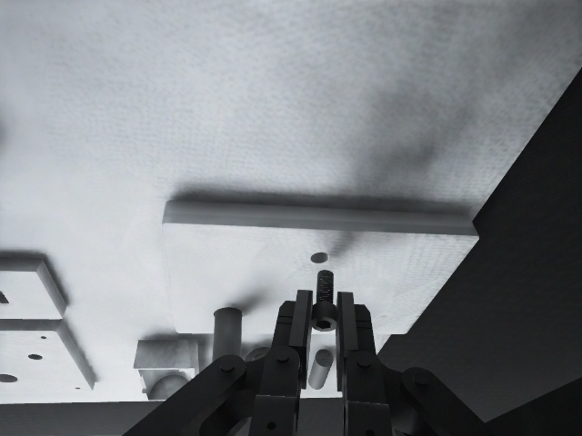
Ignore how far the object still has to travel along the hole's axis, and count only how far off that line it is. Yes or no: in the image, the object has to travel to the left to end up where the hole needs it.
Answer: Yes
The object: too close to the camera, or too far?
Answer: Too far
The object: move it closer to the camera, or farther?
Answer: Closer
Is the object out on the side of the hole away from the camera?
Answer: Yes
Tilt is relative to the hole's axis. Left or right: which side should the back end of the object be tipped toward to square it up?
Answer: Right
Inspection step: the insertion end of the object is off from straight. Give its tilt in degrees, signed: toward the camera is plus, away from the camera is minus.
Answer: -5°
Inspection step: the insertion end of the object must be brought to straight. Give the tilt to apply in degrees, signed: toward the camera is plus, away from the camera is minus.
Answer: 5°
